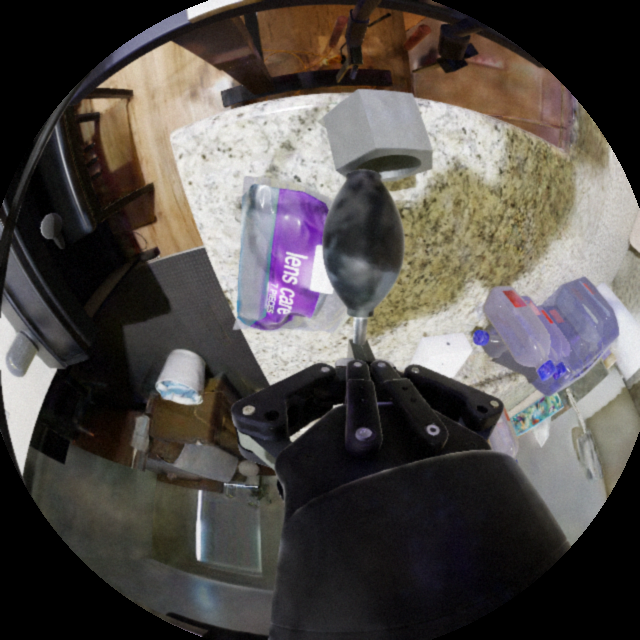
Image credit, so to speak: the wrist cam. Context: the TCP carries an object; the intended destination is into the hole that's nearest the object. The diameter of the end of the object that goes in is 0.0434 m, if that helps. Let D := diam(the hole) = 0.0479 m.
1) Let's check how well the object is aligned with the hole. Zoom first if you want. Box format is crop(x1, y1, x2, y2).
crop(280, 100, 540, 360)
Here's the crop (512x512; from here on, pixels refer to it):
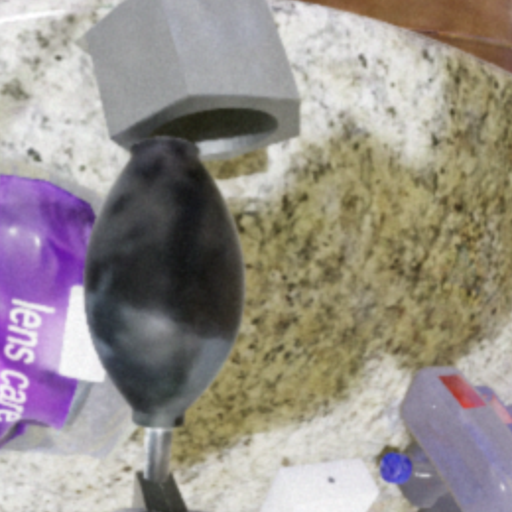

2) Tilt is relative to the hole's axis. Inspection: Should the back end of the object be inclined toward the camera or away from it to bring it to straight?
The back end should be inclined 4° away from the camera.

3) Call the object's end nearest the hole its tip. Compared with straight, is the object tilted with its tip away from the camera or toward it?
It's tilted with its tip away from the camera.

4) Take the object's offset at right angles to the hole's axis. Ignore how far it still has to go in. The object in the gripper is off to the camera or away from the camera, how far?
To the camera, 6.9 mm.

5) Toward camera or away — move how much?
6.9 mm away from the camera.

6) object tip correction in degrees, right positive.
-10
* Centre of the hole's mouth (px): (212, 134)
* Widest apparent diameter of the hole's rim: 134 px
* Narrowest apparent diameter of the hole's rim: 44 px
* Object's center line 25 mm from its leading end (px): (165, 216)
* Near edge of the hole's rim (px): (210, 109)
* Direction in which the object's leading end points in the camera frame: [0.01, -0.97, -0.23]
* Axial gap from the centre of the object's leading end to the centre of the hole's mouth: 5.1 mm
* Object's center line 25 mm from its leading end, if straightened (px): (178, 216)
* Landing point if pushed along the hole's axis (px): (161, 135)
